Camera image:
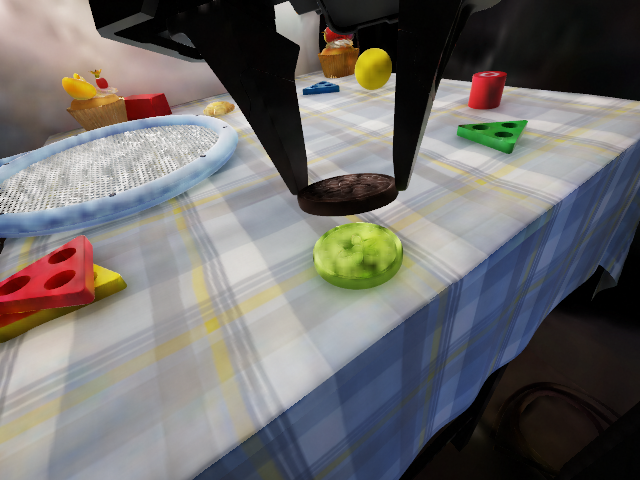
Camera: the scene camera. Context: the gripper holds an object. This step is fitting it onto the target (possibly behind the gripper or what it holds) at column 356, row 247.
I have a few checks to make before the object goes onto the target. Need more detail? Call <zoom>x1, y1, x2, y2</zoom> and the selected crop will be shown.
<zoom>260, 150, 460, 350</zoom>
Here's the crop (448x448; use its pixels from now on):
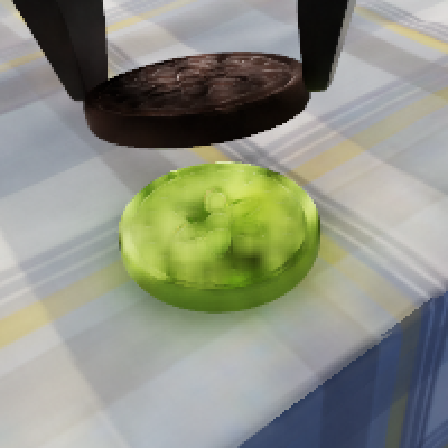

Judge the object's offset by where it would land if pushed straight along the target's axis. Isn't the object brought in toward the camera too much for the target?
No

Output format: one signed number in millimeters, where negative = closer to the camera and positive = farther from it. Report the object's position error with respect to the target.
2.2

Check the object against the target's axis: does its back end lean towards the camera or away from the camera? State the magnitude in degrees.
12° away

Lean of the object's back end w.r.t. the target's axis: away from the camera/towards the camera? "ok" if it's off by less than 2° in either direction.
Away
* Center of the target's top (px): (217, 218)
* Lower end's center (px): (195, 111)
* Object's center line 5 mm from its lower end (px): (192, 87)
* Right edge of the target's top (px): (321, 212)
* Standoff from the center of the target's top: 25.8 mm
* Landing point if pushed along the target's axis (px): (202, 212)
